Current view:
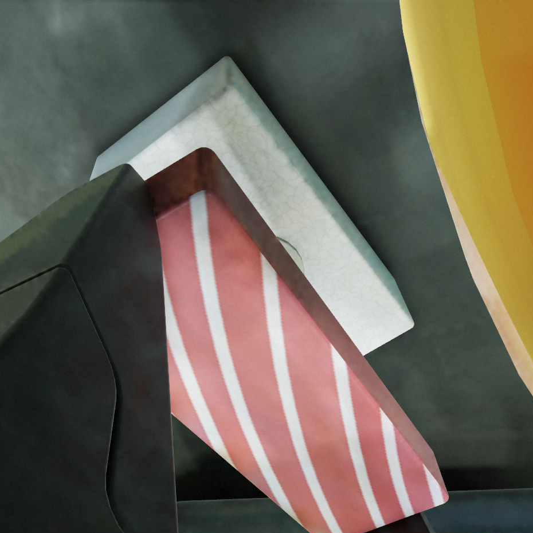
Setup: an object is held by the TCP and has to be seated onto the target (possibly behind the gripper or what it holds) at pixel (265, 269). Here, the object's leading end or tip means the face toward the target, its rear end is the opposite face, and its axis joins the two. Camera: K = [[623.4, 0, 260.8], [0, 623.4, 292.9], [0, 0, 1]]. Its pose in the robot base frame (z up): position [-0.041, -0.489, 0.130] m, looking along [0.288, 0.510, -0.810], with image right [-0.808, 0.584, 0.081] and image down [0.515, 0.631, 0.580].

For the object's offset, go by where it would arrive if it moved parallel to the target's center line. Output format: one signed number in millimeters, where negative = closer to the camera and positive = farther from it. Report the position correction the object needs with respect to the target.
7.0
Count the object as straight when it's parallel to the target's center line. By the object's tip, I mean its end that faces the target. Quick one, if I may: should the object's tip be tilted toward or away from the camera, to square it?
Away
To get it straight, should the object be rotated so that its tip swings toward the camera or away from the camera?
Away from the camera
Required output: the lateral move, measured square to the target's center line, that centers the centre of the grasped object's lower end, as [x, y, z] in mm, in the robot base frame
[2.8, 6.4, 0.0]
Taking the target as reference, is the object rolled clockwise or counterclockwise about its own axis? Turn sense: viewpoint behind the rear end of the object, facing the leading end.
Clockwise
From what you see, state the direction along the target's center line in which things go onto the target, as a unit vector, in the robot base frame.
[0.00, 0.00, -1.00]
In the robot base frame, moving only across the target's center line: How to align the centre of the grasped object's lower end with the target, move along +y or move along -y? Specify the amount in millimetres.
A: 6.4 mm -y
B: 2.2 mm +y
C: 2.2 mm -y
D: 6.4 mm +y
D
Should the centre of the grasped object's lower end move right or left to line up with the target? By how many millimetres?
0.6 mm right
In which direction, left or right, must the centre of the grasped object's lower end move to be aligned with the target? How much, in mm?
0.6 mm right
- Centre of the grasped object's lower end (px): (276, 366)
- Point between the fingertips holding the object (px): (285, 373)
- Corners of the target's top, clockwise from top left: (78, 199), (232, 80), (418, 327), (287, 401)
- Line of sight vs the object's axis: 47°
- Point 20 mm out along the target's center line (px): (274, 329)
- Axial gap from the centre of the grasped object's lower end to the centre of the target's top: 37.9 mm
